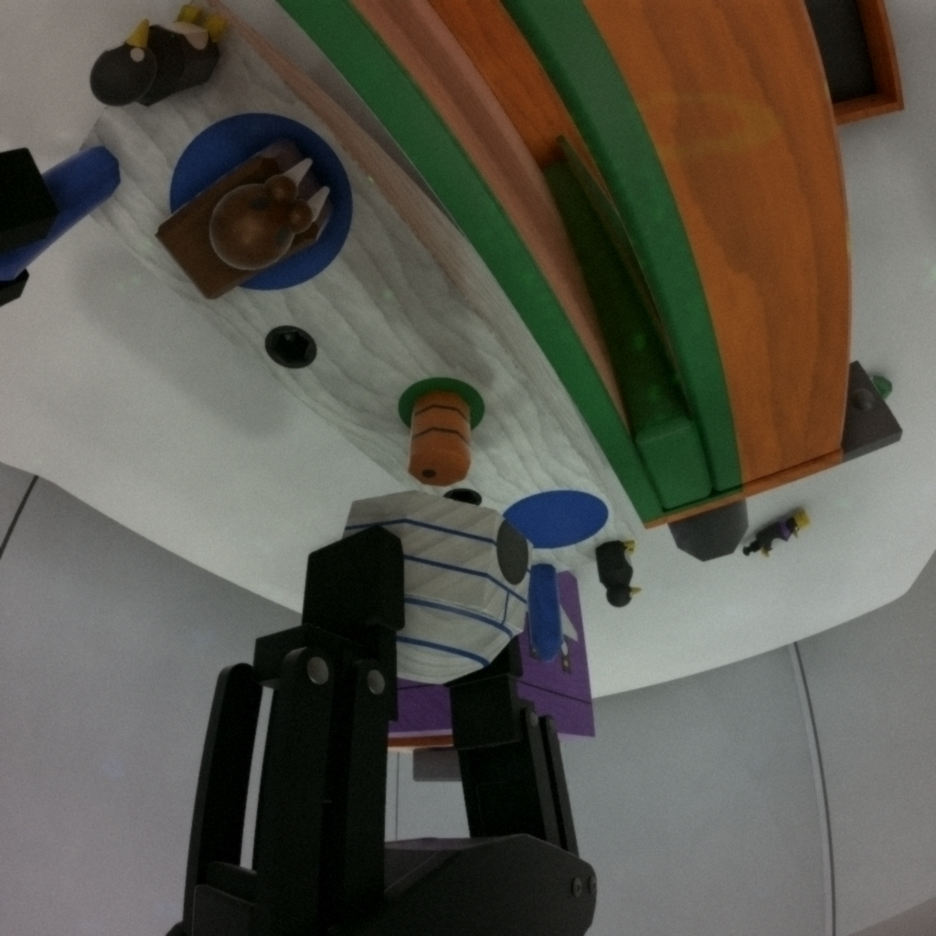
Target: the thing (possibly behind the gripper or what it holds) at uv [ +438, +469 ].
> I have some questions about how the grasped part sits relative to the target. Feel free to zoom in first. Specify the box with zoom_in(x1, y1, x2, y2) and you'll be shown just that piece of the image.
zoom_in(240, 340, 610, 710)
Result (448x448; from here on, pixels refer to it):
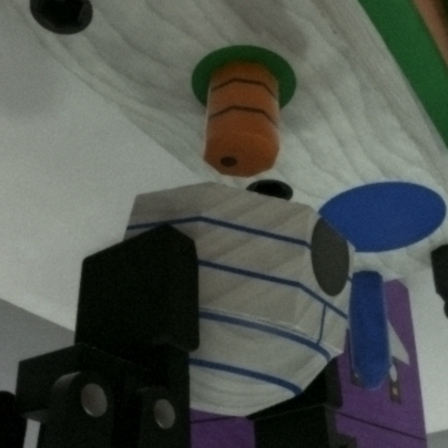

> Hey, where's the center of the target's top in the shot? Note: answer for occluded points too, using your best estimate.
[240, 157]

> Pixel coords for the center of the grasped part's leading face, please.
[240, 238]

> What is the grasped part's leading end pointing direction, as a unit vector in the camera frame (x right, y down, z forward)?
[0.15, -0.84, 0.52]

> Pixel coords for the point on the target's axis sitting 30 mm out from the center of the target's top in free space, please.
[237, 291]

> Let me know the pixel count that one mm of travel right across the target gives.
4.9

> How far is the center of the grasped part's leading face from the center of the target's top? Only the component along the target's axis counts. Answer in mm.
21.1 mm

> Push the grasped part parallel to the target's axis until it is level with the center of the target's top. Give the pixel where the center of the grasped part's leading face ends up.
[242, 146]

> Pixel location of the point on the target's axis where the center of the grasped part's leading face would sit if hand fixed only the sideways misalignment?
[238, 247]

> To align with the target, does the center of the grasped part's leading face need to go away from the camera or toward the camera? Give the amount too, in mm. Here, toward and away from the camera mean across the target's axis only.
away, 3.5 mm

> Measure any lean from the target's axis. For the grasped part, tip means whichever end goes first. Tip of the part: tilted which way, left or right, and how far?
9.4° to the right

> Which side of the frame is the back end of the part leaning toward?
Left

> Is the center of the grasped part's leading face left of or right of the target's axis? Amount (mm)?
right, 0.2 mm

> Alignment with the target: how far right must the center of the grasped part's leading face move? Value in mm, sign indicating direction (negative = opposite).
-0.2

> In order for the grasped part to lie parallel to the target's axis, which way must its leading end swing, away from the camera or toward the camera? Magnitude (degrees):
away, 7.3 degrees

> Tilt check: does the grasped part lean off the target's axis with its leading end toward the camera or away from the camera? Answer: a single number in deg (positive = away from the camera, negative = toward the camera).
-7.3
